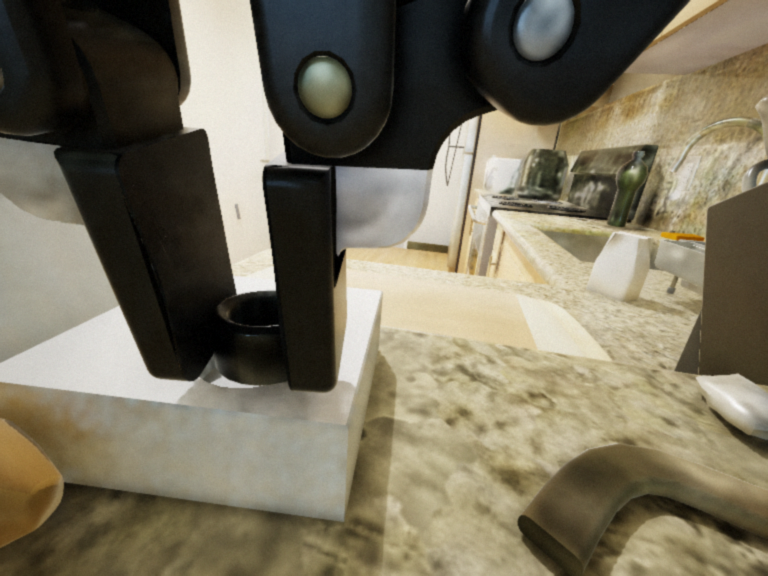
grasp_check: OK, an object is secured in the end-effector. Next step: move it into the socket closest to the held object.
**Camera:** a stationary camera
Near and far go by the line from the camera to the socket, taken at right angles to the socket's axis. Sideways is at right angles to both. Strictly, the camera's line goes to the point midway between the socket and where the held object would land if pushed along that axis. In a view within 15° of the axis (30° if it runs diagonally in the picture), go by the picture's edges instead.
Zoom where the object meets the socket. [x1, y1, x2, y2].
[210, 230, 460, 480]
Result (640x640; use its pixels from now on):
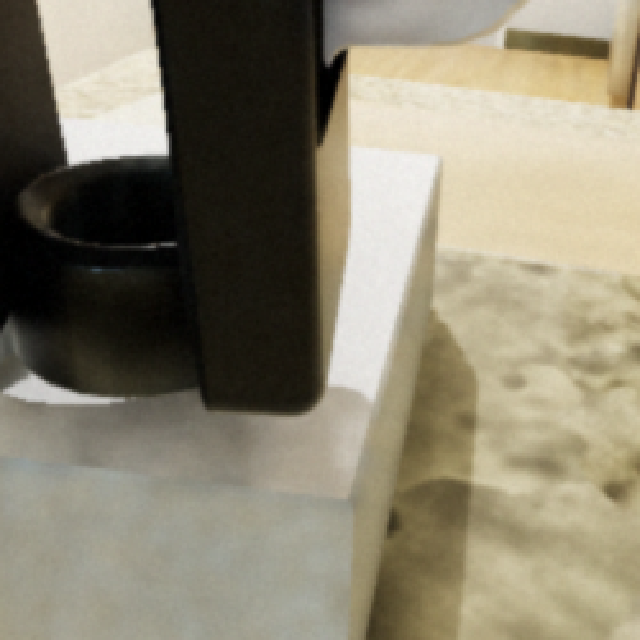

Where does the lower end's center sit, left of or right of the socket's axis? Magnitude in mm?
3 mm right

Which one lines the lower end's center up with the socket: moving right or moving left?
left

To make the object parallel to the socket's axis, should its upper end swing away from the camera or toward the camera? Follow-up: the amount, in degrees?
0°

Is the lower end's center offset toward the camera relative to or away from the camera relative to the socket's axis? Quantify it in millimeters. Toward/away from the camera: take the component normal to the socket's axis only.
7 mm toward

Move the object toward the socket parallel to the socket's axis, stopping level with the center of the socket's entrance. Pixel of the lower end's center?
(153, 359)

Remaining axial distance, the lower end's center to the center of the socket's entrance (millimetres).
3 mm

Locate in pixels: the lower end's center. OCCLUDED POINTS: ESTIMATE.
(151, 325)

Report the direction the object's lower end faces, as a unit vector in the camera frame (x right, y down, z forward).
[-0.08, 0.93, 0.36]

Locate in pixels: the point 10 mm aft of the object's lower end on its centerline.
(145, 215)

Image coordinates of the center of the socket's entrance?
(112, 319)
